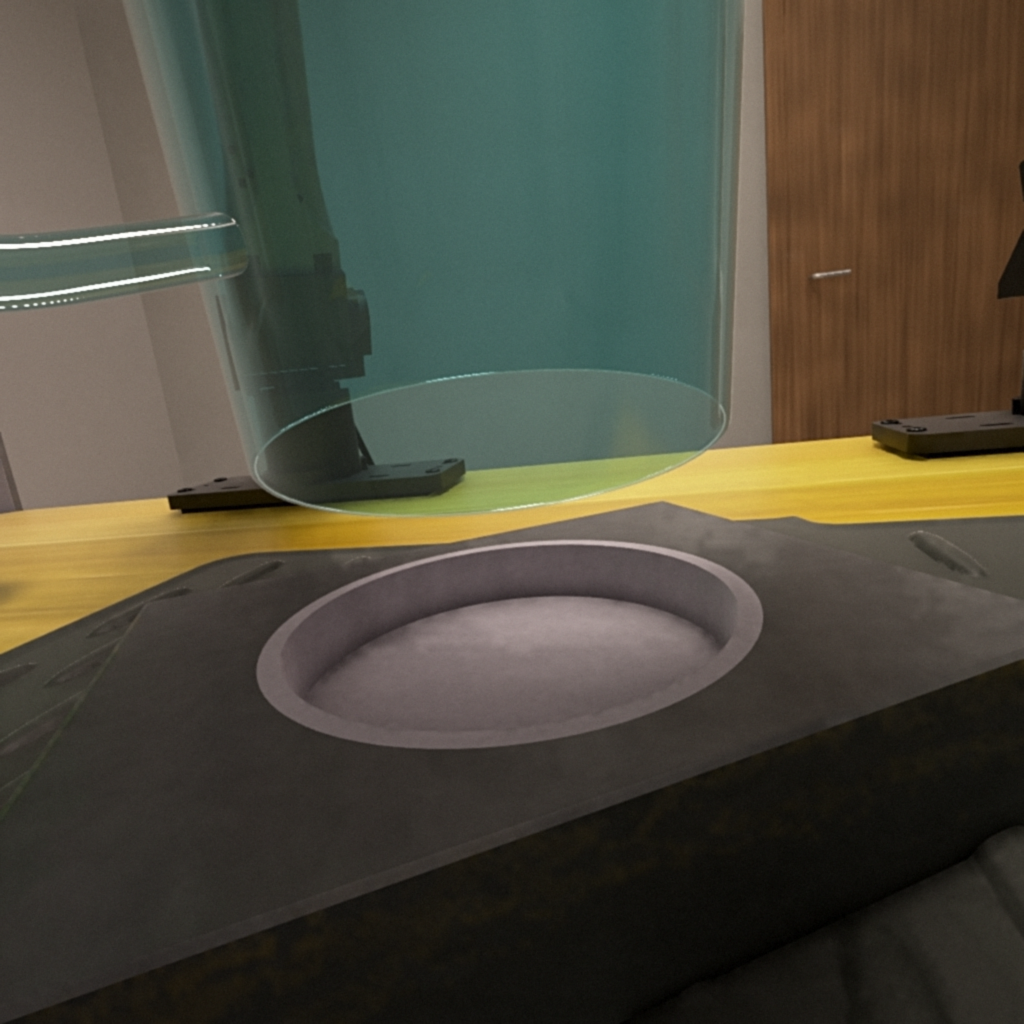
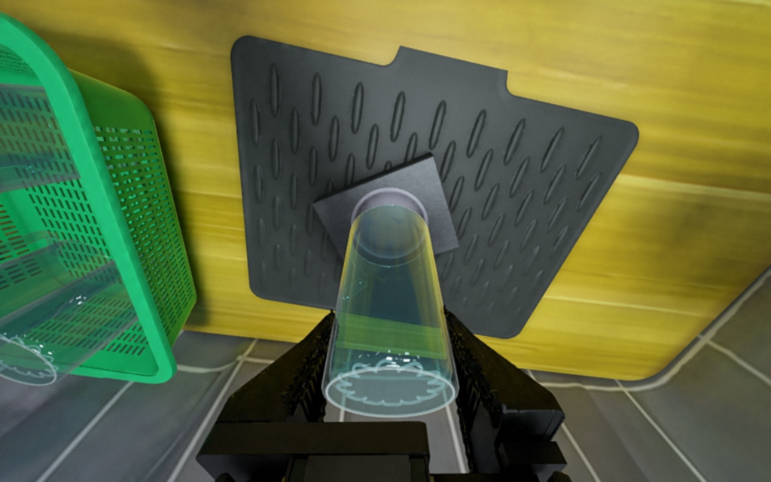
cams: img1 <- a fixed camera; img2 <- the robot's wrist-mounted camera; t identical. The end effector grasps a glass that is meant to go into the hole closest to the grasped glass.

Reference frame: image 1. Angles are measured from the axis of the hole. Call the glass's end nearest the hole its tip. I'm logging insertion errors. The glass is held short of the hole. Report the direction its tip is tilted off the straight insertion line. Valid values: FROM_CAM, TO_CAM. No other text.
FROM_CAM

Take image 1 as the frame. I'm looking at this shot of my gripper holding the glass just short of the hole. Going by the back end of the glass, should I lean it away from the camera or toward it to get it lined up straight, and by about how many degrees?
Away from the camera, 12°

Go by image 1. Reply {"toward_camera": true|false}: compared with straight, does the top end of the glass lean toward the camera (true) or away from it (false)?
{"toward_camera": true}

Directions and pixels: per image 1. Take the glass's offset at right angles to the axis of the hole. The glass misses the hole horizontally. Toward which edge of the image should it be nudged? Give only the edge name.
left

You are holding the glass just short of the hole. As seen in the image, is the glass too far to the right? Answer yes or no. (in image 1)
Yes
